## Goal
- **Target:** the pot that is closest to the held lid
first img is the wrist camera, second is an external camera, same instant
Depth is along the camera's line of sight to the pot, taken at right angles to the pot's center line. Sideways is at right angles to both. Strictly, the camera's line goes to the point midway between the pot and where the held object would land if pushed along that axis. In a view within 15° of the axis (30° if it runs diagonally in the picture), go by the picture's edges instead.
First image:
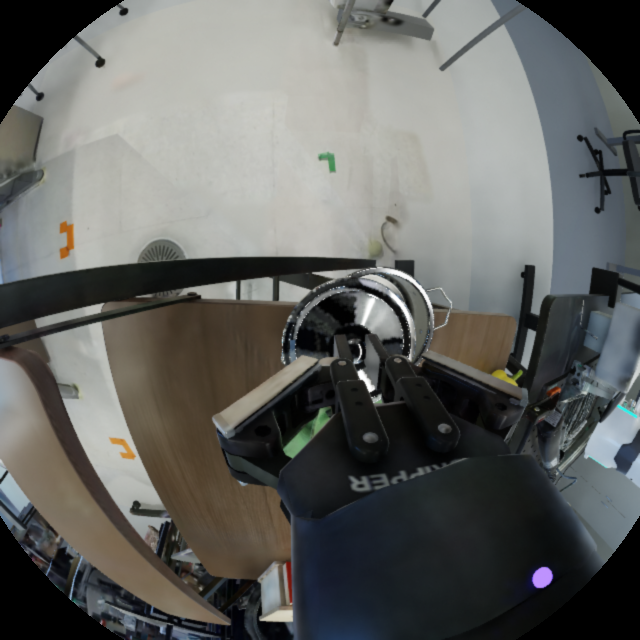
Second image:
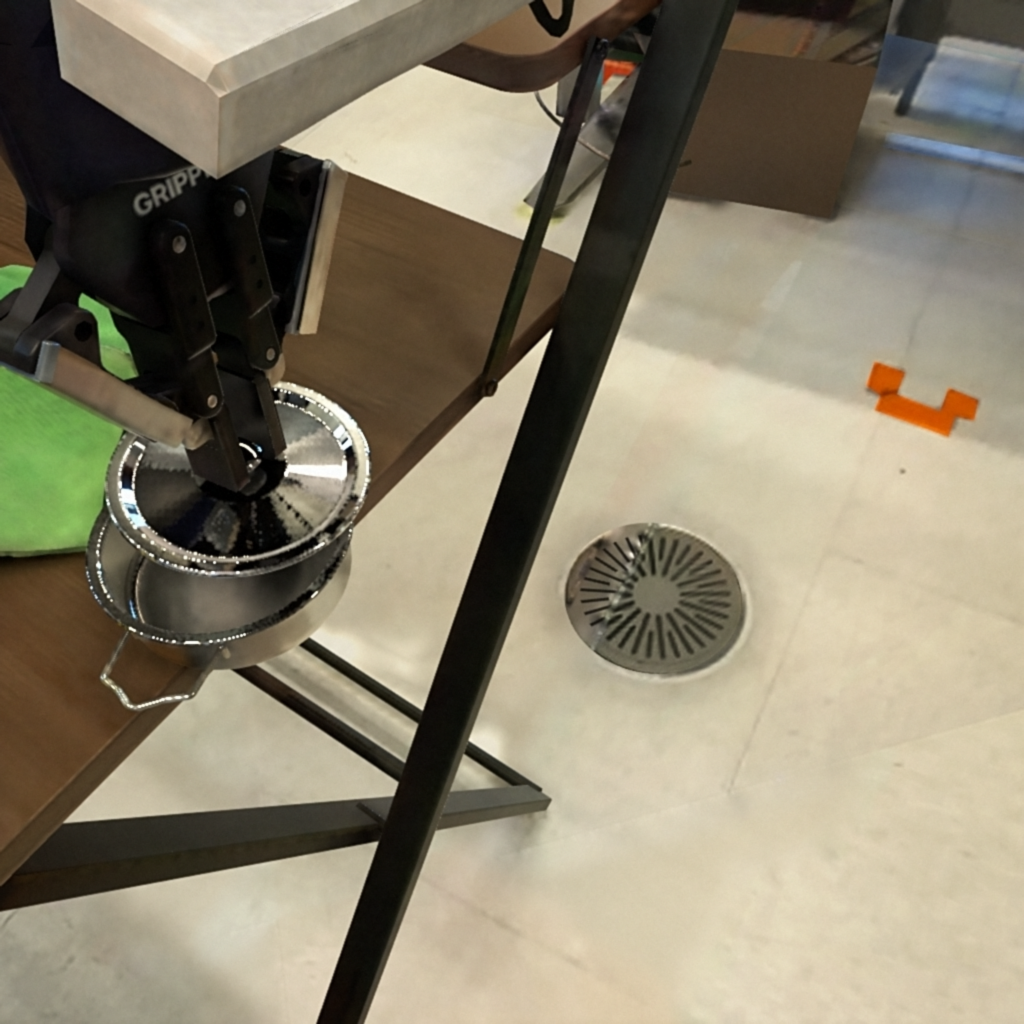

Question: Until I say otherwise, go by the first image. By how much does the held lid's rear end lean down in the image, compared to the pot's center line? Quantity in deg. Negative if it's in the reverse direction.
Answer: -6

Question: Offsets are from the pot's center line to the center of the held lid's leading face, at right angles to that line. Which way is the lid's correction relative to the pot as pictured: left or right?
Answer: Right

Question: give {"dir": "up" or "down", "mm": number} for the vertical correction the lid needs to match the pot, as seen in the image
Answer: {"dir": "up", "mm": 7}

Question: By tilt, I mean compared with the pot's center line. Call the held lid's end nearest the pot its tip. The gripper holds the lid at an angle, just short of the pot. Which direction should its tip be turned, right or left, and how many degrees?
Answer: Left, 3 degrees

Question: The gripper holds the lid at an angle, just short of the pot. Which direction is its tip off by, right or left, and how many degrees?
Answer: Right, 3 degrees
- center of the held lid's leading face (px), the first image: (351, 347)
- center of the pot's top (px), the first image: (378, 333)
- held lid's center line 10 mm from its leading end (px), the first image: (354, 351)
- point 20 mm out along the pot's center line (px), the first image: (388, 343)
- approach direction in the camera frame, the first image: [-0.15, -0.28, 0.95]
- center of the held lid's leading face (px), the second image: (242, 474)
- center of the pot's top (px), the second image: (221, 528)
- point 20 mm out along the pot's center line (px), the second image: (206, 494)
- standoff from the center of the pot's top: 5 mm
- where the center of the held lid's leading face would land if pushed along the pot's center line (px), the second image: (245, 482)
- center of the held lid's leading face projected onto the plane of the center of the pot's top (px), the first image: (349, 344)

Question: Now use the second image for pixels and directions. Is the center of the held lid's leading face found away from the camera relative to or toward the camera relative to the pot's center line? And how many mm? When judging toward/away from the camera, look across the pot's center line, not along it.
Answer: away, 18 mm

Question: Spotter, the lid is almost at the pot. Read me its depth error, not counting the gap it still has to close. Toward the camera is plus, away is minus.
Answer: -18 mm

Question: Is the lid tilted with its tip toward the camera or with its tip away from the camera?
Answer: It's tilted 3° with its tip away from the camera.

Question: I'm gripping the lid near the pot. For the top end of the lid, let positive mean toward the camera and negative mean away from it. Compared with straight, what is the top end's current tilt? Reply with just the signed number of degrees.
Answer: 3
